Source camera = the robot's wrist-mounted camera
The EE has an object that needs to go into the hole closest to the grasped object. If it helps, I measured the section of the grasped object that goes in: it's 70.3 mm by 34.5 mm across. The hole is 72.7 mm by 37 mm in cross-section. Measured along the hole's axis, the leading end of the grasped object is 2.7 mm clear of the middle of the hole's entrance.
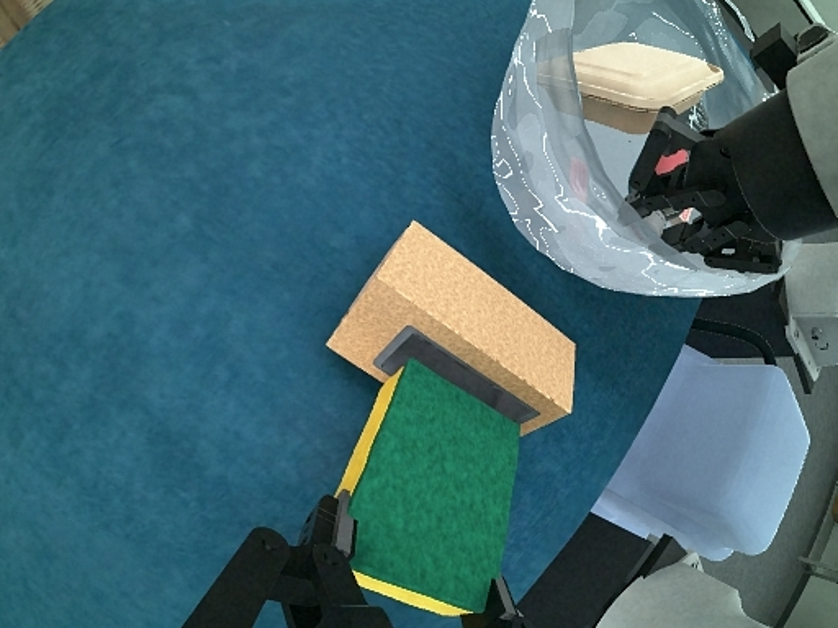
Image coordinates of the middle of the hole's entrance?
(455, 389)

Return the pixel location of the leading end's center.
(450, 406)

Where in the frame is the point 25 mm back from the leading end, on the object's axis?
(439, 445)

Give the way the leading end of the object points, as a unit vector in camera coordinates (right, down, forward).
[0.26, -0.59, 0.76]

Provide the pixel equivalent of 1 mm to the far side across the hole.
1.2

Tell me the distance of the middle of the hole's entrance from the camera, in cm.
20.0 cm

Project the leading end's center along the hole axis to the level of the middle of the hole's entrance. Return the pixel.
(451, 402)

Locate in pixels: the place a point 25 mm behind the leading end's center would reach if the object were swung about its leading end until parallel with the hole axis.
(437, 446)

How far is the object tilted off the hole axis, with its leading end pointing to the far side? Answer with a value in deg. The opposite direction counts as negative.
+5

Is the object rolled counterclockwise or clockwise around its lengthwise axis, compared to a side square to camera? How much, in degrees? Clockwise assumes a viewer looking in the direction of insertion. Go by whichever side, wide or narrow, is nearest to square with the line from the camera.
clockwise, 26 degrees

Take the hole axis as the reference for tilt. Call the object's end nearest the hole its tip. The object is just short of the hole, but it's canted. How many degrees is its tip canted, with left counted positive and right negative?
+2°

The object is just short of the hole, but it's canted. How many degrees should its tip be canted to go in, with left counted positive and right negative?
-2°

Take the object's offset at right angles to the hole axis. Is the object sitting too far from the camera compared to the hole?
Yes

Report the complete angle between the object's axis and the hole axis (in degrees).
5 degrees
